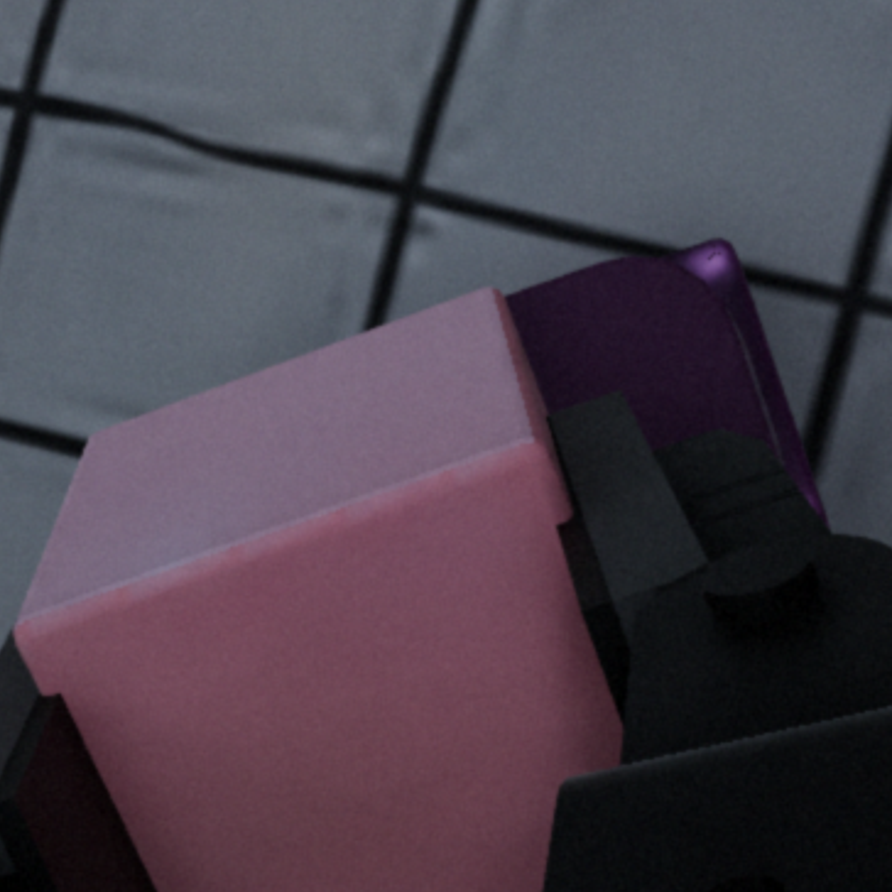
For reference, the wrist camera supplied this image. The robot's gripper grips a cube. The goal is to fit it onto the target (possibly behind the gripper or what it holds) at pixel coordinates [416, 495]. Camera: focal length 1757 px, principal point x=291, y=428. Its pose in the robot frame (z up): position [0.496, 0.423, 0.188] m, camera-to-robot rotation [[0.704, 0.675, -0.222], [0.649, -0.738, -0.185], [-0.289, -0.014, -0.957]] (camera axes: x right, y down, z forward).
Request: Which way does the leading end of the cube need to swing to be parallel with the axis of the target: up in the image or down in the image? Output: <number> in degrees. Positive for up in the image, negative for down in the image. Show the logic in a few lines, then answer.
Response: Leading end at x=364, y=542
30 mm back along its center line: x=368, y=745
If it were straight, that would be at x=239, y=566
The difference has a component of 180.0 px down in the image
At about 16.66 px/mm, that's 180.0 / 16.66 = 10.8 mm
Its tail end leans asin(10.8 / 30) = 21° that way, so its leading end points up in the image
=> -21
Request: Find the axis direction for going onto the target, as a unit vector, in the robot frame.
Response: [0.00, 0.00, -1.00]
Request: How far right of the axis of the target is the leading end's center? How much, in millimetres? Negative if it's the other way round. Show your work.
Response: Leading end at x=364, y=542, target at x=416, y=495
Gap along the axis ≈ 18.6 mm
Pushed straight on, it lands at x=417, y=532
Its miss has a component of 1.3 px right
Scale that way ≈ 11.31 px/mm
Offset = 1.3 / 11.31 = 0.1 mm
=> +0.1
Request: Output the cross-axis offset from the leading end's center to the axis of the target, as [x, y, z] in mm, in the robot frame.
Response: [-2.2, 2.2, 0.0]
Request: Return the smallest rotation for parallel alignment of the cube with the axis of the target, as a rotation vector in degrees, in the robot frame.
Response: [-6, -25, 0]
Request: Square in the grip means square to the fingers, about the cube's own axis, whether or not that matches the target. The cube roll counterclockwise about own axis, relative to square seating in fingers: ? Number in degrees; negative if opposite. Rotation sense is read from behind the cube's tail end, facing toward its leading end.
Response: +1
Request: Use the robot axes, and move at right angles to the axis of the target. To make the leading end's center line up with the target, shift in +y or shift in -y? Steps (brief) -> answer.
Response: Move right ≈ -0.1 mm, along [0.74, 0.68, 0.00]
Move down in the image ≈ -3.1 mm, along [0.68, -0.74, 0.00]
y: -0.1 × 0.68 + -3.1 × -0.74 = 2.2 mm
=> +y
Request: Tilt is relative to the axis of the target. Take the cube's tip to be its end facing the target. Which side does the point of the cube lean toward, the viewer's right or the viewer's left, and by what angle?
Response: The viewer's left, 14°
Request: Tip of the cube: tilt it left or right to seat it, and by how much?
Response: Right by 14°
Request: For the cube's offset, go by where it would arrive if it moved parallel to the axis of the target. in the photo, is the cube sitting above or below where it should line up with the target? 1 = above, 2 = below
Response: 2
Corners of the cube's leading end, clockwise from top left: x=83, y=432, x=497, y=278, x=635, y=648, x=245, y=778
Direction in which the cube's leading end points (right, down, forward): [0.03, -0.35, 0.94]
